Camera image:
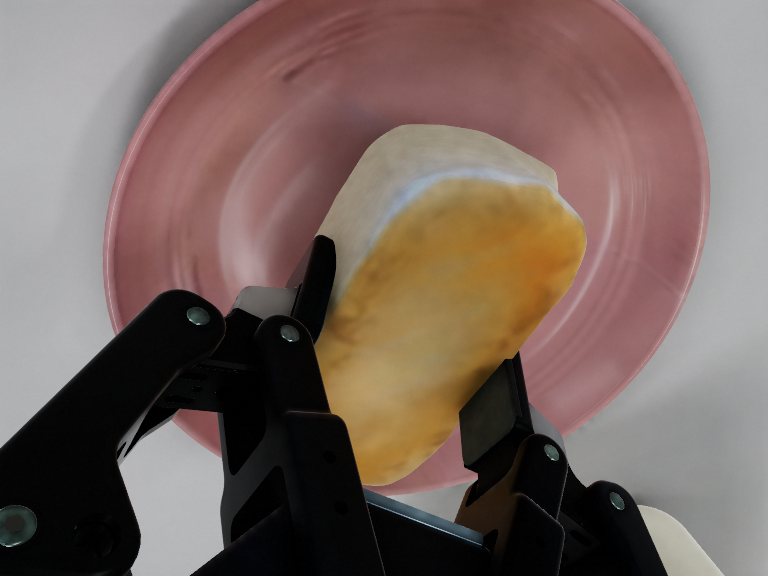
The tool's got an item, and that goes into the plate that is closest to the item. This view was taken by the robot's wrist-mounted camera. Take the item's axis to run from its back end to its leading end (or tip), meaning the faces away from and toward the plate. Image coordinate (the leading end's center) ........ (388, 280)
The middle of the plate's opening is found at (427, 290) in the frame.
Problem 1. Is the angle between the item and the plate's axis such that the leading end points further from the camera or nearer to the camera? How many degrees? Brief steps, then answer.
Leading end at (388, 280)
30 mm back along its center line: (413, 342)
If it were straight, that would be at (408, 337)
The difference has a component of 6.7 px further from the camera
At about 2.89 px/mm, that's 6.7 / 2.89 = 2.3 mm
Its back end leans asin(2.3 / 30) = 4° that way, so its leading end points nearer to the camera
So: Nearer, 4°

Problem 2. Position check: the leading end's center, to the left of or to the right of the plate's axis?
Left

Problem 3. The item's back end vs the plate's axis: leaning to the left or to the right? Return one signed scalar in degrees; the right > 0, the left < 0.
1

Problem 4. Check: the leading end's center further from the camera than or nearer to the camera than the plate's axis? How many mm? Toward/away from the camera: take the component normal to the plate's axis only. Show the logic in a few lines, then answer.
Leading end at (388, 280), plate at (427, 290)
Gap along the axis ≈ 6.6 mm
Pushed straight in, it lands at (384, 269)
Its miss has a component of 35.8 px nearer to the camera
Scale that way ≈ 2.56 px/mm
Offset = 35.8 / 2.56 = 14.0 mm
So: Nearer, 14.0 mm
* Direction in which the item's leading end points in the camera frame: [-0.22, -0.57, 0.79]
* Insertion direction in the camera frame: [-0.18, -0.52, 0.84]
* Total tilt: 5°
